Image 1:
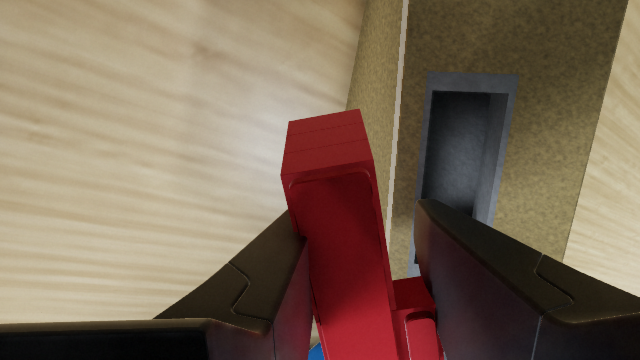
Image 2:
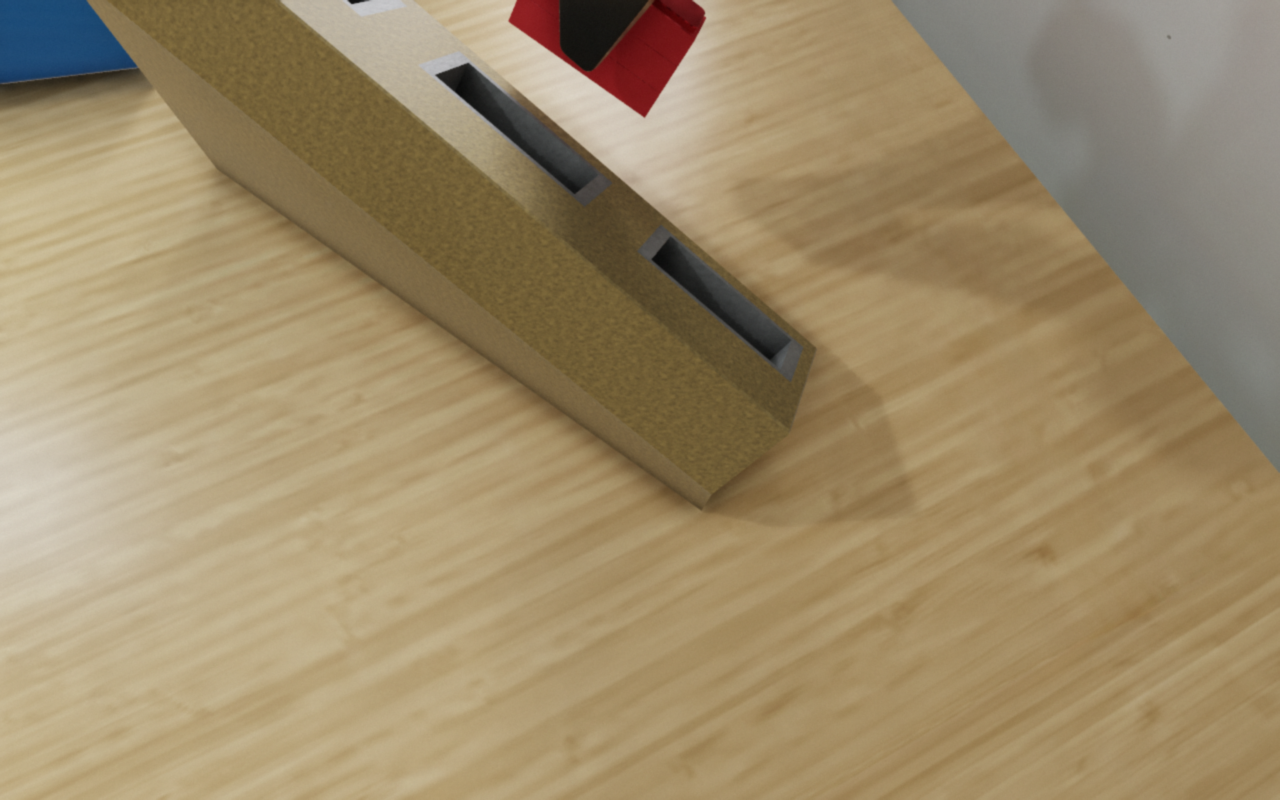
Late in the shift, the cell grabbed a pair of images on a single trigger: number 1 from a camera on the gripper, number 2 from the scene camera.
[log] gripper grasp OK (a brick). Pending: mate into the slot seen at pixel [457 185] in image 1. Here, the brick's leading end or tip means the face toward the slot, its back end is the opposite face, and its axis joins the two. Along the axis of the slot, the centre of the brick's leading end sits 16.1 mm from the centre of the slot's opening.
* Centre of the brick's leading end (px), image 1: (342, 209)
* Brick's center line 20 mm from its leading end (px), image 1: (346, 256)
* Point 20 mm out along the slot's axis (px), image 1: (468, 223)
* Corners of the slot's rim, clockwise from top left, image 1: (432, 90), (509, 93), (479, 268), (414, 263)
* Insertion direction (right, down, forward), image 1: [0.12, -0.41, 0.90]
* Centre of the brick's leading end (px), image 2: (585, 60)
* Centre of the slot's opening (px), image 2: (520, 127)
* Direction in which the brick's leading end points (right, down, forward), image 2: [-0.49, 0.48, 0.73]
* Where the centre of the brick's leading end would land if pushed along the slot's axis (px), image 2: (561, 102)
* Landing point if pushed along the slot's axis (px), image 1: (346, 181)
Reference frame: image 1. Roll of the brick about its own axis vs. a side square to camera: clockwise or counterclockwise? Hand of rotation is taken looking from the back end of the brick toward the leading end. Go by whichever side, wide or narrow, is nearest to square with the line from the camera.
Counterclockwise
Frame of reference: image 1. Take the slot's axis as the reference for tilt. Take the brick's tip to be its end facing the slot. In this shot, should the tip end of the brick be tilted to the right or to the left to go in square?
It should be tilted to the right.
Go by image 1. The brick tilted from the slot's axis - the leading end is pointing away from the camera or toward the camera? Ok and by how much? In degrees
1 degree toward
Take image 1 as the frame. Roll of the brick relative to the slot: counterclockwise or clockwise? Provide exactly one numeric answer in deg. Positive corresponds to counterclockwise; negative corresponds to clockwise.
+11
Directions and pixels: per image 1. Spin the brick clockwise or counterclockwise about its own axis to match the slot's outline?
Clockwise
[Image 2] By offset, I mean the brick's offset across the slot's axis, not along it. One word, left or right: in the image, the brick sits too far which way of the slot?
right
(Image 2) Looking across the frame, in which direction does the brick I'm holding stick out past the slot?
To the right.
